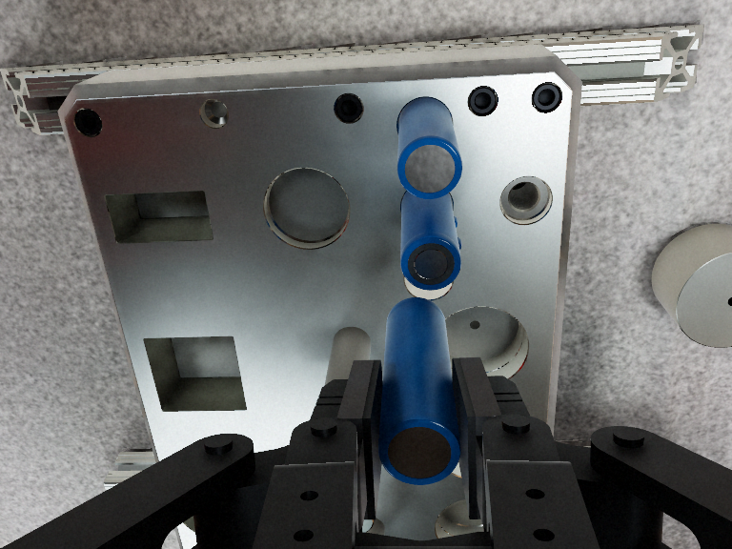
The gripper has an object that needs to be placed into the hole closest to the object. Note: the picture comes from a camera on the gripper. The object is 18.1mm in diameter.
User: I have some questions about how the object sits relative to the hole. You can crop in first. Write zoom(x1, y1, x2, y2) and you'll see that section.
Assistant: zoom(220, 140, 560, 480)
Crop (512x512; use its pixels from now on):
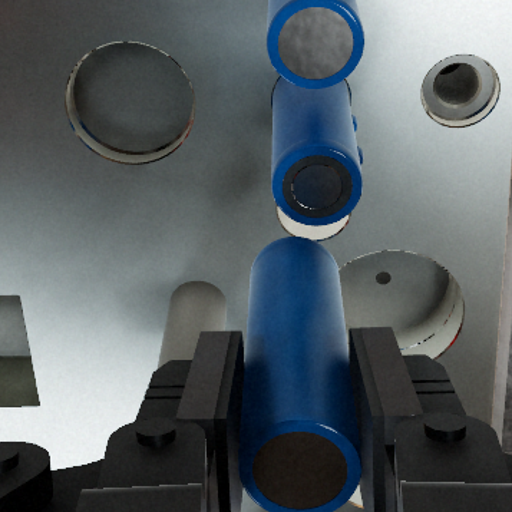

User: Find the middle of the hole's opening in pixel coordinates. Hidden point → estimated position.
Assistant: (313, 208)

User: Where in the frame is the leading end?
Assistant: (294, 274)

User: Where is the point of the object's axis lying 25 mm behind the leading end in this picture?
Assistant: (296, 336)

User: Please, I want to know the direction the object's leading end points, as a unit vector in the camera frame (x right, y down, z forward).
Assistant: [0.06, -0.38, 0.92]

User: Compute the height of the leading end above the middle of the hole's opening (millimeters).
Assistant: 49.1

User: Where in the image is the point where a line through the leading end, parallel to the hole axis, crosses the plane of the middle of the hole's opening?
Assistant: (290, 173)

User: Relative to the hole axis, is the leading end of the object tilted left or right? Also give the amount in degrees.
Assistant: 0.1° right

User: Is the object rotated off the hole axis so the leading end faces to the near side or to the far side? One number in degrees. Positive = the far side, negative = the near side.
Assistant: 4.5

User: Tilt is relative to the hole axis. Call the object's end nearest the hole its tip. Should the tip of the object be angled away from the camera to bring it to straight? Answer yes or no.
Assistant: no

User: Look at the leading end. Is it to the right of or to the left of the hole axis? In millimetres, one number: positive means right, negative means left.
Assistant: -5.3

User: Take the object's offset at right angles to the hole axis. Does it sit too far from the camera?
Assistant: No.

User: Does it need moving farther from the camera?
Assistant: Yes.
